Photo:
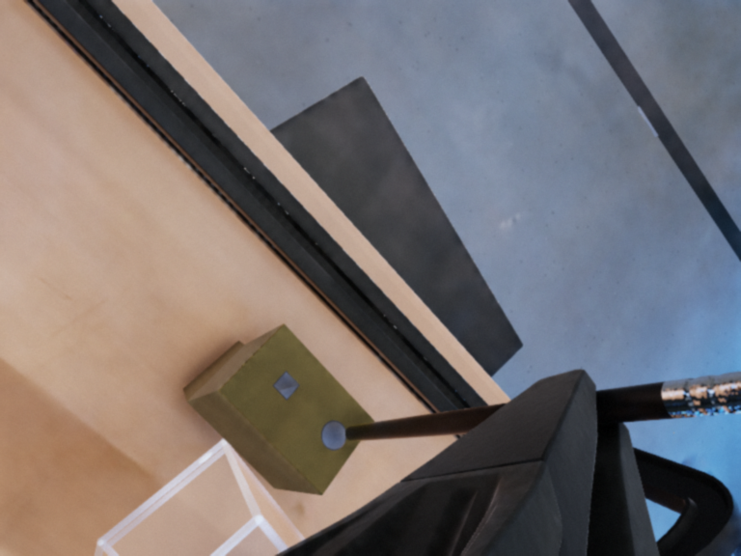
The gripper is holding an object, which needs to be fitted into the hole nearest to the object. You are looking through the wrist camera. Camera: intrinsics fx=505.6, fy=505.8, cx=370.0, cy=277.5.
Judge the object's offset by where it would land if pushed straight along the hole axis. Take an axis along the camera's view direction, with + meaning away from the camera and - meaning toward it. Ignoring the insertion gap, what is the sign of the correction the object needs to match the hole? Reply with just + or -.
-

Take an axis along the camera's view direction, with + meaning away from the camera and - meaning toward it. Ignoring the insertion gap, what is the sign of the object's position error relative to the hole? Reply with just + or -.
+
